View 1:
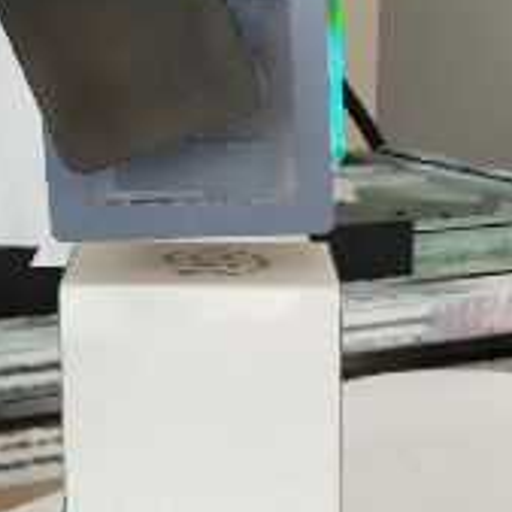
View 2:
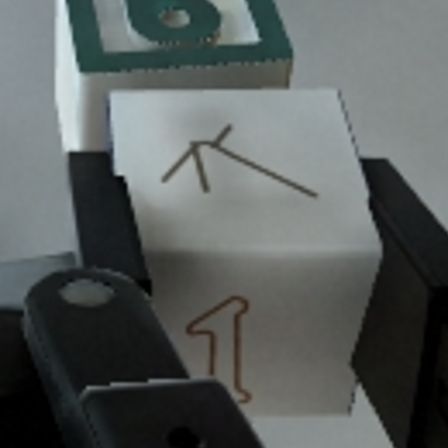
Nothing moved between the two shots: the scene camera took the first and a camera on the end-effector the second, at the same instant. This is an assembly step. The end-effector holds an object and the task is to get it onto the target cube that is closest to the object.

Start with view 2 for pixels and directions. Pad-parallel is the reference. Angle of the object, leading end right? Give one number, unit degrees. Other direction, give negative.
0
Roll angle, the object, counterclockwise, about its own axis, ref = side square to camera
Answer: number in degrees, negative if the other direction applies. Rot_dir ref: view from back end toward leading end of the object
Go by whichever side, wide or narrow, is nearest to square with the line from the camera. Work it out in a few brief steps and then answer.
Across its leading end, its midline runs from (101, 173) to (322, 169)
Square to the camera, that would run from (104, 191) to (322, 150)
So it's rolled about 13° clockwise
Final answer: -13
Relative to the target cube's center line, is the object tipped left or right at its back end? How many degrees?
Left, 3°
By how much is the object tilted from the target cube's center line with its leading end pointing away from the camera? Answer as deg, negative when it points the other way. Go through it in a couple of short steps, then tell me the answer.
If it were straight, the object would be seen about 47° from end-on
It's seen about 43° from end-on
Its back end leans 47 - 43 = 4° towards the camera, so its leading end points away from the camera
Final answer: +4
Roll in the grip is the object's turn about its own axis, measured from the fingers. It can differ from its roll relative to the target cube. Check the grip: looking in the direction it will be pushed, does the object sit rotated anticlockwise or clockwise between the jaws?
It sits rotated anticlockwise between the jaws.
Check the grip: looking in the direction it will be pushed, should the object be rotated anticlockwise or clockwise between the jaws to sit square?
It should be rotated clockwise between the jaws.
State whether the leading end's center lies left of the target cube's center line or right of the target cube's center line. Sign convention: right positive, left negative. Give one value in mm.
+3.3
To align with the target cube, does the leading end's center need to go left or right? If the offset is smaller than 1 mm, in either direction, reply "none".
Left
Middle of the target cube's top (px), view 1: (203, 260)
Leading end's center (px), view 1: (198, 207)
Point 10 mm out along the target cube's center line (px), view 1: (203, 174)
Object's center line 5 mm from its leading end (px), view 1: (196, 165)
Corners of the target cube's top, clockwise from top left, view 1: (75, 235), (329, 241), (343, 287), (55, 283)
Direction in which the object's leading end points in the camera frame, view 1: [-0.02, 0.96, 0.29]
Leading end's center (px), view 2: (211, 171)
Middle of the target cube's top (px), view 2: (181, 147)
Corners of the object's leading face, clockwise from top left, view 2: (105, 87), (337, 83), (307, 247), (98, 250)
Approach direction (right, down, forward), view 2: [-0.07, -0.65, 0.76]
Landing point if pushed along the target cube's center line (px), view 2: (204, 143)
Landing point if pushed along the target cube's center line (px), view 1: (198, 255)
